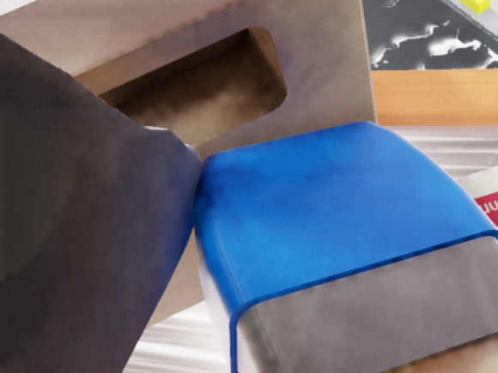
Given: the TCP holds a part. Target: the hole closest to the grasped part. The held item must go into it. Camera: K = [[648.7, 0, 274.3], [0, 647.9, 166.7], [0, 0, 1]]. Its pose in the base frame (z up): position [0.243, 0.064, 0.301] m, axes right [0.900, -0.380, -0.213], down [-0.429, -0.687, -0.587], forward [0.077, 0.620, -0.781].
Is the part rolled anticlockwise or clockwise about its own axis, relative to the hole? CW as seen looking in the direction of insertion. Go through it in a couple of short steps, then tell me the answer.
Across its leading end, its midline runs from (195, 188) to (369, 147)
Matched to the hole, that would run from (201, 207) to (369, 127)
So it's rolled about 17° clockwise
=> Clockwise
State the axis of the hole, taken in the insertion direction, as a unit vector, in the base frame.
[0.00, 1.00, 0.00]
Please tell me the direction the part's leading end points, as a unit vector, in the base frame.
[0.00, 0.99, -0.10]
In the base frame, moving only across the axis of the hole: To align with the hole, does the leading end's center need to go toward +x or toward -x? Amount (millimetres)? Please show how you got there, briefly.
Move to the right ≈ -16.3 mm, along [1.00, 0.00, 0.04]
Move away from the viewer ≈ -17.0 mm, along [0.04, 0.00, -1.00]
x: -16.3 × 1.0 + -17.0 × 0.04 = -17.0 mm
=> -x, 17.0 mm
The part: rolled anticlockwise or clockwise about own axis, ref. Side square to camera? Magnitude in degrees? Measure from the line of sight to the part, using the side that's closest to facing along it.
Clockwise, 25 degrees
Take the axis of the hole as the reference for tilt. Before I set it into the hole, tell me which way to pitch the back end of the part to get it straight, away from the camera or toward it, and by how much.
Away from the camera by 6°
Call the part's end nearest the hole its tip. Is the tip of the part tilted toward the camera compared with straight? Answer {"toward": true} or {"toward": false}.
{"toward": false}
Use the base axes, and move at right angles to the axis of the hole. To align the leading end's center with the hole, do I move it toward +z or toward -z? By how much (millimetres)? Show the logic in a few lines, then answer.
Move to the right ≈ -16.3 mm, along [1.00, 0.00, 0.04]
Move away from the viewer ≈ -17.0 mm, along [0.04, 0.00, -1.00]
z: -16.3 × 0.04 + -17.0 × -1.0 = 16.3 mm
=> +z, 16.3 mm
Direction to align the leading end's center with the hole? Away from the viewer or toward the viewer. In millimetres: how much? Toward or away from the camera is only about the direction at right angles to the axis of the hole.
Toward, 17.0 mm
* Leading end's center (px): (286, 167)
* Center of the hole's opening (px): (164, 116)
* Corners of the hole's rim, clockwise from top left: (13, 133), (267, 18), (290, 102), (72, 204)
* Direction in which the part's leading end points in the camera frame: [-0.36, -0.62, 0.70]
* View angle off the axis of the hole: 43 degrees
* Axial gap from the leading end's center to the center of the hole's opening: 10.0 mm
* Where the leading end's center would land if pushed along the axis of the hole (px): (267, 133)
